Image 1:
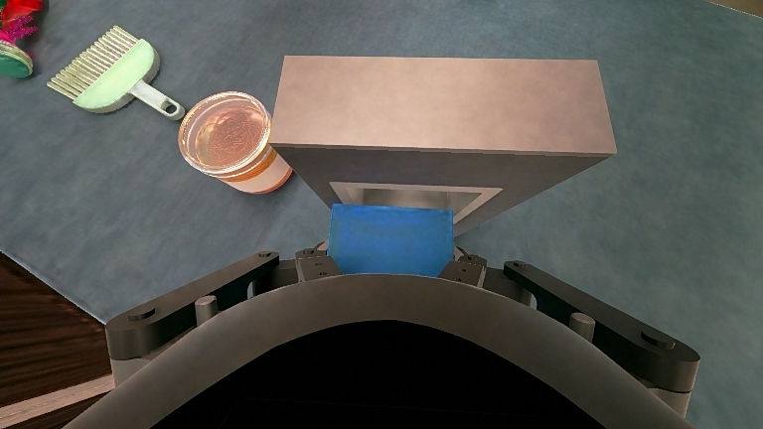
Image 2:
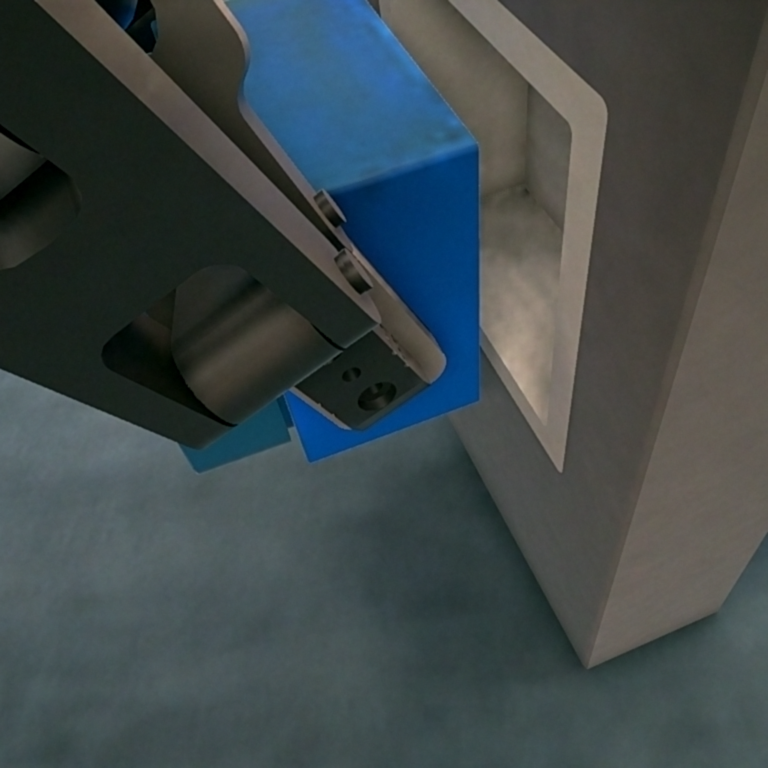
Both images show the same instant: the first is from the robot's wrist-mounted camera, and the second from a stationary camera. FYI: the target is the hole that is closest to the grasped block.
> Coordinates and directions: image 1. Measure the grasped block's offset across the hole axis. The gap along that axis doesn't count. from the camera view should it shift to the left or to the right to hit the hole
to the right

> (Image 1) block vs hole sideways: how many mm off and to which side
10.4 mm, left

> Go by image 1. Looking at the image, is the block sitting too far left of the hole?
Yes

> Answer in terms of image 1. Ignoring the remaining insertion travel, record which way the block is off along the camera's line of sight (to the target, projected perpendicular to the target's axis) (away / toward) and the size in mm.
Away, 4.3 mm

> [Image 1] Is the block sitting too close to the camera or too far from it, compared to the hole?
Too far
